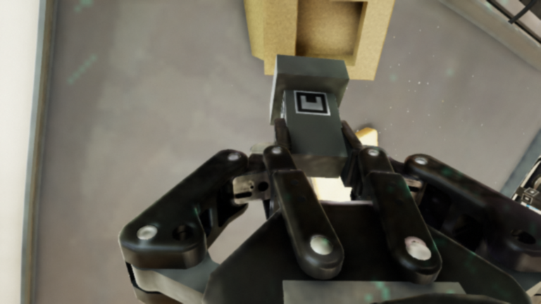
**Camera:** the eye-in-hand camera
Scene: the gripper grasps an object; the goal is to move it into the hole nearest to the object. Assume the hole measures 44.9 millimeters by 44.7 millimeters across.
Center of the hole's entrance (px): (327, 35)
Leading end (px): (304, 84)
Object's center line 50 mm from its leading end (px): (311, 141)
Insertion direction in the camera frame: [0.12, -0.70, 0.70]
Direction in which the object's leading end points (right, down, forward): [-0.01, -0.77, 0.64]
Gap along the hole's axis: 35.5 mm
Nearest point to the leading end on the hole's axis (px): (328, 59)
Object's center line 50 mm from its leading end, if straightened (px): (300, 135)
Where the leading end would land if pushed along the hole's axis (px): (306, 58)
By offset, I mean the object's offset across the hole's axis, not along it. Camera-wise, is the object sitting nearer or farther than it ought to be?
farther
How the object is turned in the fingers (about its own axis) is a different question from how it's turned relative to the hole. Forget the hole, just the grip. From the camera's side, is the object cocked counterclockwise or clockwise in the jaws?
clockwise
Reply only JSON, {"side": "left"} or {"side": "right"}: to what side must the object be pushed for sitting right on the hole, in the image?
{"side": "right"}
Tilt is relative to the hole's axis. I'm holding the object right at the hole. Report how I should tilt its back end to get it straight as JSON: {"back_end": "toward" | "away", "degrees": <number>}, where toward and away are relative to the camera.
{"back_end": "toward", "degrees": 6}
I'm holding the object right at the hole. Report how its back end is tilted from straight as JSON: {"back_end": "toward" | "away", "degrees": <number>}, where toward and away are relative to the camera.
{"back_end": "away", "degrees": 6}
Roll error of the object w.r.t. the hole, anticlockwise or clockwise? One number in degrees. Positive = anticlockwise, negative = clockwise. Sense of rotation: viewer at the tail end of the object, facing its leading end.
-7
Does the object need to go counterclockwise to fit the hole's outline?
Yes
